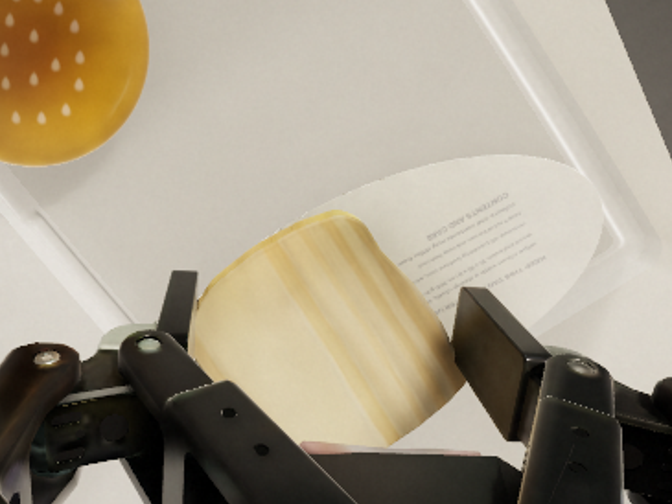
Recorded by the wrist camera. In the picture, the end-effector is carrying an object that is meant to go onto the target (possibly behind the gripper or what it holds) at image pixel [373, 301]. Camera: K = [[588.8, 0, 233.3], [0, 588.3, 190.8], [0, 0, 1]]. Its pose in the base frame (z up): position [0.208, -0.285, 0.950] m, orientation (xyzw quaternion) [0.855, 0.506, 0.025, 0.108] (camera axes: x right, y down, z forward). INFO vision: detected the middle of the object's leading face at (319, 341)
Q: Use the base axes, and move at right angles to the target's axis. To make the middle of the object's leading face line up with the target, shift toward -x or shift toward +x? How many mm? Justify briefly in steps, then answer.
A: Move to the right ≈ 18.7 mm, along [0.21, 0.98, 0.00]
Move further from the camera ≈ 1.2 mm, along [0.98, -0.21, 0.00]
x: 18.7 × 0.21 + 1.2 × 0.98 = 5.1 mm
So: 5.1 mm +x
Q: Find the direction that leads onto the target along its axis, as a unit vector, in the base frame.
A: [0.00, 0.00, -1.00]
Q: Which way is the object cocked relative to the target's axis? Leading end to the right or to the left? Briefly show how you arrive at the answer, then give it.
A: Leading end at (319, 341)
10 mm back along its center line: (325, 356)
If it were straight, that would be at (322, 358)
The difference has a component of 3.1 px to the right
At about 3.74 px/mm, that's 3.1 / 3.74 = 0.8 mm
Its tail end leans asin(0.8 / 10) = 5° that way, so its leading end points to the left
So: Left
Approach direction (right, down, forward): [0.07, -0.21, 0.98]
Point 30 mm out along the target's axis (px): (392, 346)
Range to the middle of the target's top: 19.3 cm
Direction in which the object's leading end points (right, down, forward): [-0.01, -0.17, 0.99]
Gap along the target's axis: 19.5 mm
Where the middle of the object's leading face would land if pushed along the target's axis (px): (315, 312)
